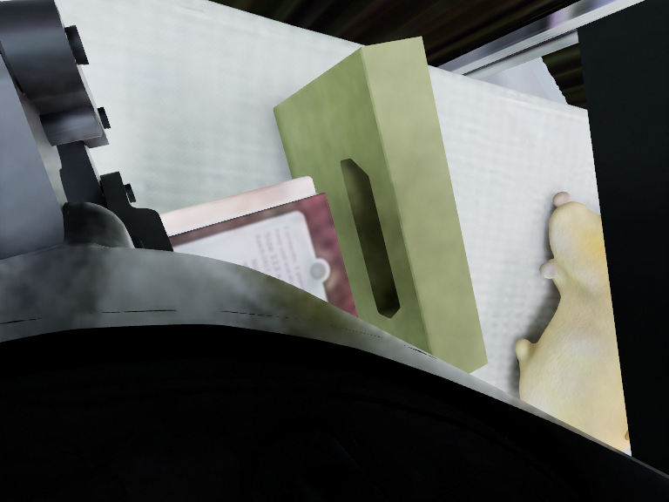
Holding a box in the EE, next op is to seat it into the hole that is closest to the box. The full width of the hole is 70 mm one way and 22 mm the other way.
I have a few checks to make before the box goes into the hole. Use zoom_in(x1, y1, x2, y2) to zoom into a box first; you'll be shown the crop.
zoom_in(140, 40, 470, 370)
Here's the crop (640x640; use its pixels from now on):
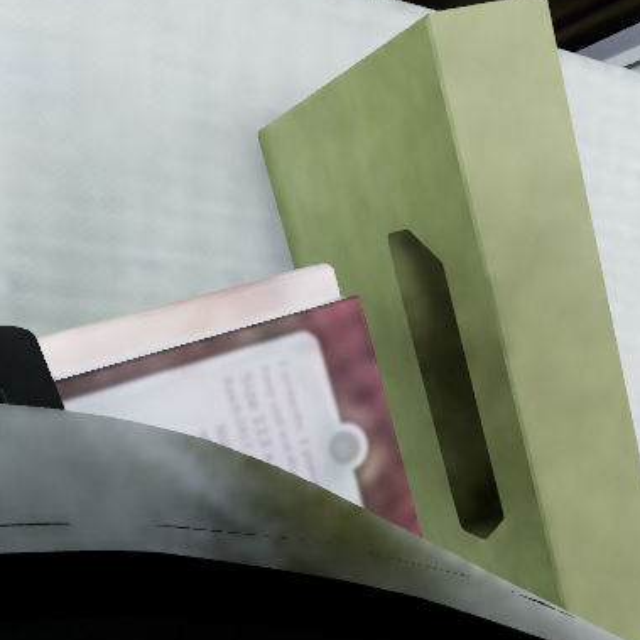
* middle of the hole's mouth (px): (448, 390)
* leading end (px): (374, 422)
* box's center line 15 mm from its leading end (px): (309, 445)
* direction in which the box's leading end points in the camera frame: [0.87, -0.31, 0.38]
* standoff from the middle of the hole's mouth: 17 mm
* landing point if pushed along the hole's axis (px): (443, 396)
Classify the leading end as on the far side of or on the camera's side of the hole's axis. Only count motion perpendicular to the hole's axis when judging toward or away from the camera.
far side
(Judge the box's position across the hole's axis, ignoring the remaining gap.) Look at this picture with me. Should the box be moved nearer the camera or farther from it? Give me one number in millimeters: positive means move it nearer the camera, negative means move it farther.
+3 mm
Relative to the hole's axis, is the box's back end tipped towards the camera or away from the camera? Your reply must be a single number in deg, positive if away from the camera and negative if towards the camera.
-1
